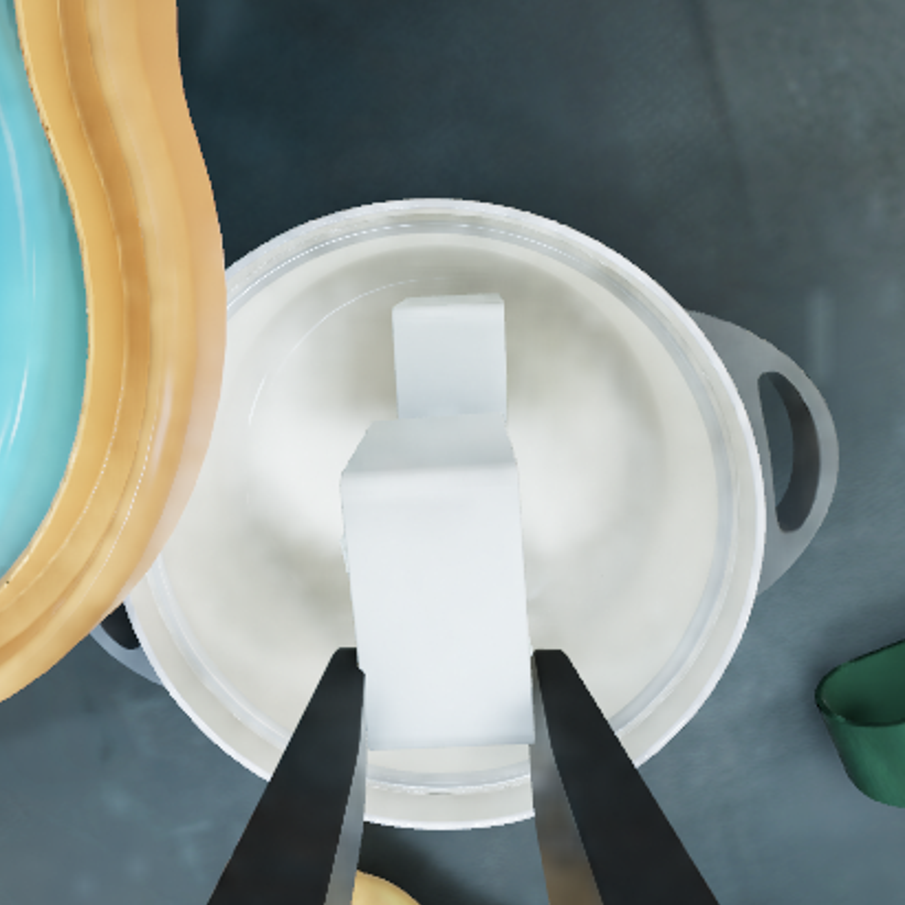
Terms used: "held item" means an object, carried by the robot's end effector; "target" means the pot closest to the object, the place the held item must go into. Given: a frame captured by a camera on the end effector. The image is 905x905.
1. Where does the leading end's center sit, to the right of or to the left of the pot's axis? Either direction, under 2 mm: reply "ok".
Right
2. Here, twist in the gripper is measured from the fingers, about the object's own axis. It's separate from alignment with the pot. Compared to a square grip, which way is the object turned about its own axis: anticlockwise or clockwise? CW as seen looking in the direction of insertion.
Anticlockwise
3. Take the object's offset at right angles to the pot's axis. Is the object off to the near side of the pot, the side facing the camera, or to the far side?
near
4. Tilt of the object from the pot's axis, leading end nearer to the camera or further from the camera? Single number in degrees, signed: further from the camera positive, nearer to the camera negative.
-1
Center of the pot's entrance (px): [428, 537]
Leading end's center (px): [445, 521]
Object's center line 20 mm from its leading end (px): [442, 565]
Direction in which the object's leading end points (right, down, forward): [0.05, -0.19, 0.98]
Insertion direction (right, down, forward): [0.06, -0.17, 0.98]
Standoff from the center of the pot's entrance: 4 mm
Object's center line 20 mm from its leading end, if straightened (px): [442, 563]
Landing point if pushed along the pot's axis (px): [446, 513]
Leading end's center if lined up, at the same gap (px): [427, 546]
